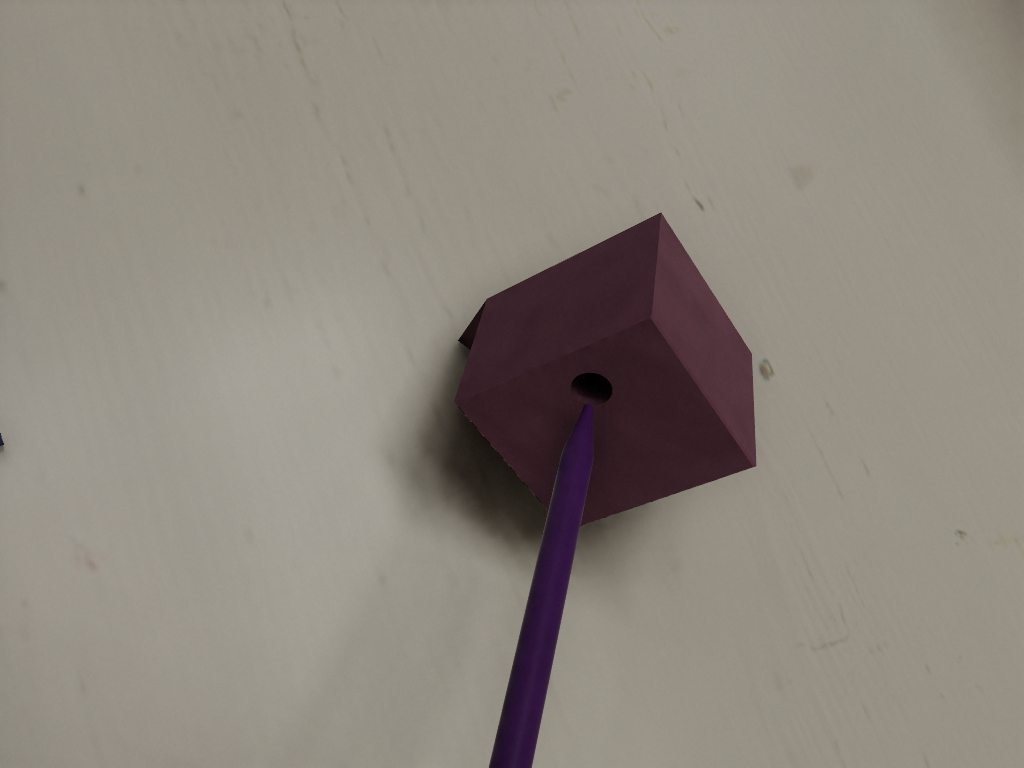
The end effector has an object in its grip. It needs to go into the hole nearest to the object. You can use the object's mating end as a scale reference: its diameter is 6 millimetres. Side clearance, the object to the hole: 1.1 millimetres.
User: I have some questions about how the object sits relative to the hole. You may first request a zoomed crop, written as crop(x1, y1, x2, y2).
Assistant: crop(540, 350, 760, 570)
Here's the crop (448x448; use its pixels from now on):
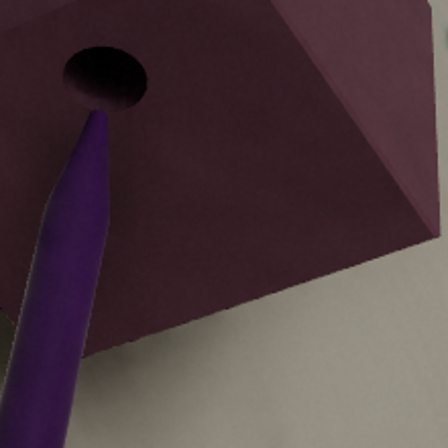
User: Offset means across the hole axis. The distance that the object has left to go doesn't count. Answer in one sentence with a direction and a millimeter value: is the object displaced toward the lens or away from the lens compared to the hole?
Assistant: It is displaced 1 mm away from the lens.
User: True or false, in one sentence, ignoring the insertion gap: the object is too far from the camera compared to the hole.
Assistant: True, it is too far from the camera.
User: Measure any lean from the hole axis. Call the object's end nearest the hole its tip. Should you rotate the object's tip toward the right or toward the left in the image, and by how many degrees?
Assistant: Toward the left, 2.3°
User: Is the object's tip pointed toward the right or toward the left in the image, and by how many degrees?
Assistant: Toward the right, 2.3°
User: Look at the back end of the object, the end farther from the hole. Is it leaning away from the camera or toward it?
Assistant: Away
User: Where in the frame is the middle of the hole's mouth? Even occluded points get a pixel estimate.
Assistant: (104, 79)
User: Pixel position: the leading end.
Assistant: (98, 114)
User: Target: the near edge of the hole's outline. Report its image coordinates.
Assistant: (110, 46)
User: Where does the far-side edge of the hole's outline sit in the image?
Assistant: (99, 111)
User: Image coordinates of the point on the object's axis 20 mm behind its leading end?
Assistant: (64, 274)
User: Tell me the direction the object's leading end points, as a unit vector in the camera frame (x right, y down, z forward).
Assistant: [0.21, -0.69, 0.69]
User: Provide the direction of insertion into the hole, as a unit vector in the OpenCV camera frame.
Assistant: [0.16, -0.63, 0.76]
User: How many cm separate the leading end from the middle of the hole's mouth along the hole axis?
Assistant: 0.4 cm
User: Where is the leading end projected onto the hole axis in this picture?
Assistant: (100, 109)
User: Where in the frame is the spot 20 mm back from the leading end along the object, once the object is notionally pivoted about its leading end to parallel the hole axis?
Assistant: (75, 262)
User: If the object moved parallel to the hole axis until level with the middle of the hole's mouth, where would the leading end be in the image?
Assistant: (103, 84)
